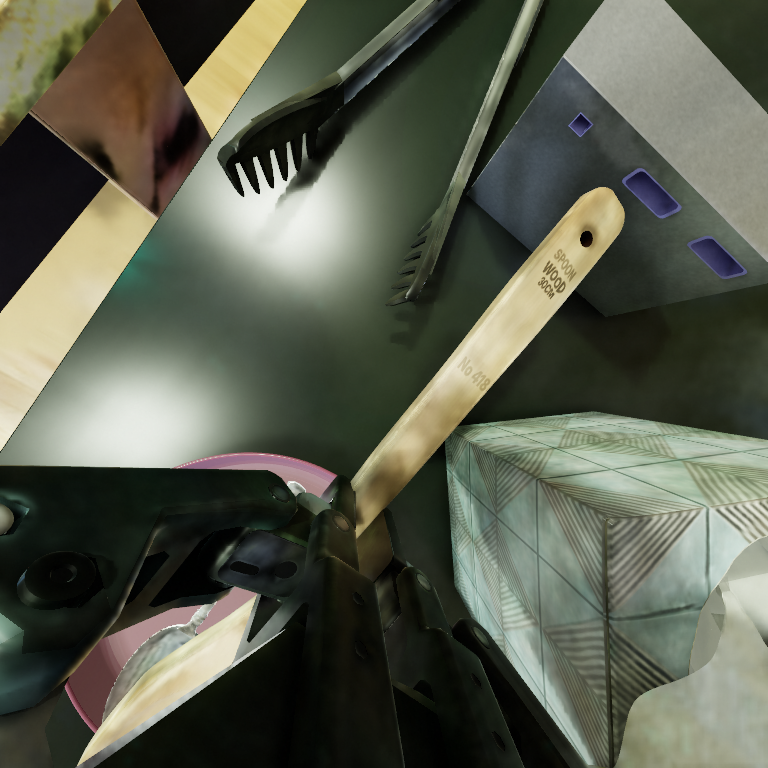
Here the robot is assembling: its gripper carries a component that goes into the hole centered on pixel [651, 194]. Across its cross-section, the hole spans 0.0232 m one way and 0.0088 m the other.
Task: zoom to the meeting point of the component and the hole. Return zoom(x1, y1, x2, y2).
zoom(410, 90, 760, 440)
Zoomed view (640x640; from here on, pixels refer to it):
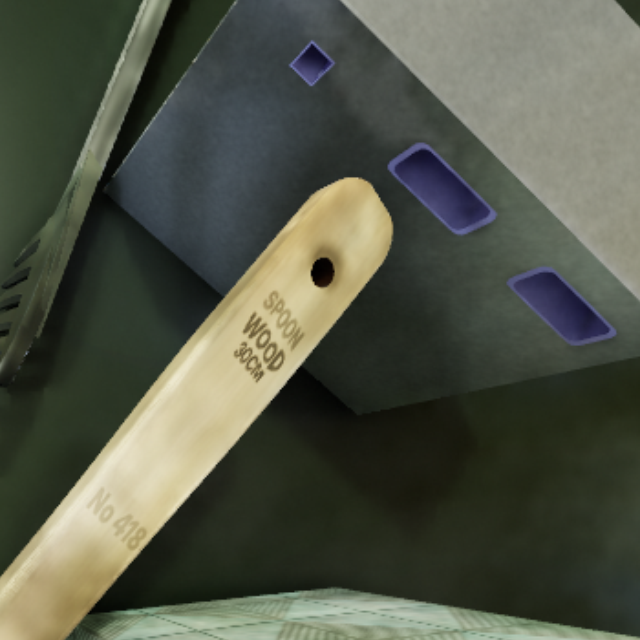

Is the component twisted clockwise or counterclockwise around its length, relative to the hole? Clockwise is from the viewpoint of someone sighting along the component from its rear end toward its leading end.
Clockwise

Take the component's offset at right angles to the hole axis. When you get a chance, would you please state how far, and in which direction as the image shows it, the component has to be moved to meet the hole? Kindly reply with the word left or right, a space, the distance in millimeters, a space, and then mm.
right 11.3 mm

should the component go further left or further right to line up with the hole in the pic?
further right

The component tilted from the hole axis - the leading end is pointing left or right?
Right

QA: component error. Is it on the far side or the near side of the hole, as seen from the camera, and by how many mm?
Near side, 11.9 mm

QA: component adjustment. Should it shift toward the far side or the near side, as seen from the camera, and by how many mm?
Far side, 11.9 mm
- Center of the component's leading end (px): (368,203)
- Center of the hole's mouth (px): (441,190)
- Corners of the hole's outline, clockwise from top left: (390,168), (424,145), (494,213), (456,232)
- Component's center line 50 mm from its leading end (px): (226,375)
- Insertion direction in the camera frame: [0.59, -0.80, 0.05]
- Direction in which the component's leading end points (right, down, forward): [0.64, -0.77, 0.04]
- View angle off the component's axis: 46°

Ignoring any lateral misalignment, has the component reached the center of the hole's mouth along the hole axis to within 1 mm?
No
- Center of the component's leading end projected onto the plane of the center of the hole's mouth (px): (422,128)
